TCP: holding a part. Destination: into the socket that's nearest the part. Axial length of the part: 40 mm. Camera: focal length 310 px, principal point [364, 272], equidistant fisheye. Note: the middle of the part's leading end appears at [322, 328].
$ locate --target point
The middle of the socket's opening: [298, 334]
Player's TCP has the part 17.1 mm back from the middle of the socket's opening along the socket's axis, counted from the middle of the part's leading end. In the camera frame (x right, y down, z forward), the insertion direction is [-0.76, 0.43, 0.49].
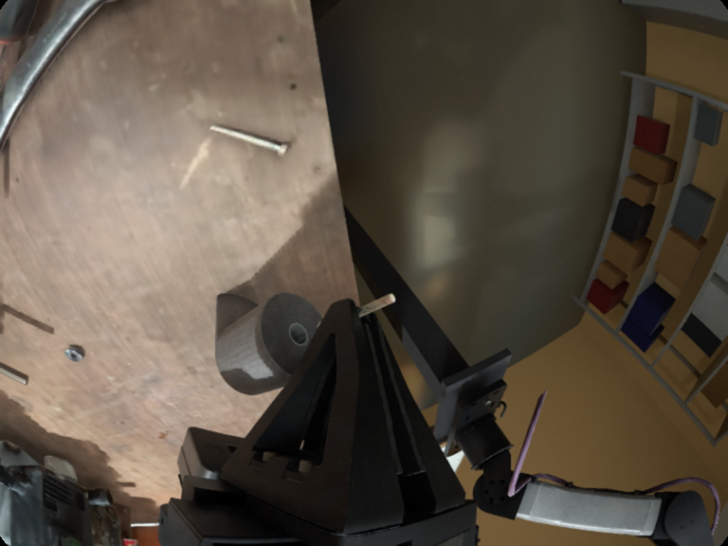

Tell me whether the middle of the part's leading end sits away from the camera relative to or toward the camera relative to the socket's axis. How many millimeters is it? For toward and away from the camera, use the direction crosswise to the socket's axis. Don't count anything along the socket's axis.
2 mm toward
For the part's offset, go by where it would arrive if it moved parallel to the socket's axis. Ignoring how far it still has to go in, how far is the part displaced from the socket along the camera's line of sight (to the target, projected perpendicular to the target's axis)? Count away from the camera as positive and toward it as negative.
-2 mm
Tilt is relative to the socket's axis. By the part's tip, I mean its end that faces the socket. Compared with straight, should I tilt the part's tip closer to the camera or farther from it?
Closer to the camera.
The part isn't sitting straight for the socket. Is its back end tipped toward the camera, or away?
Toward
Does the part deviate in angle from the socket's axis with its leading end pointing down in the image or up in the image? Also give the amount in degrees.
1° up
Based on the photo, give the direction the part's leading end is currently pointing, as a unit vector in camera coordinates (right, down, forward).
[-0.70, 0.39, 0.60]
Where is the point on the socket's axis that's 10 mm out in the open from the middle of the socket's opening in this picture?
[312, 327]
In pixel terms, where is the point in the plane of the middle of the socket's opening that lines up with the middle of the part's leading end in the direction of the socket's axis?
[298, 340]
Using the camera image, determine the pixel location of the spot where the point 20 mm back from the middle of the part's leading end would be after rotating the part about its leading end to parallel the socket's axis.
[356, 312]
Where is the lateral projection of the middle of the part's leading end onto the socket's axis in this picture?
[322, 322]
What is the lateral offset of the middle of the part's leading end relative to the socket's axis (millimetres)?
3
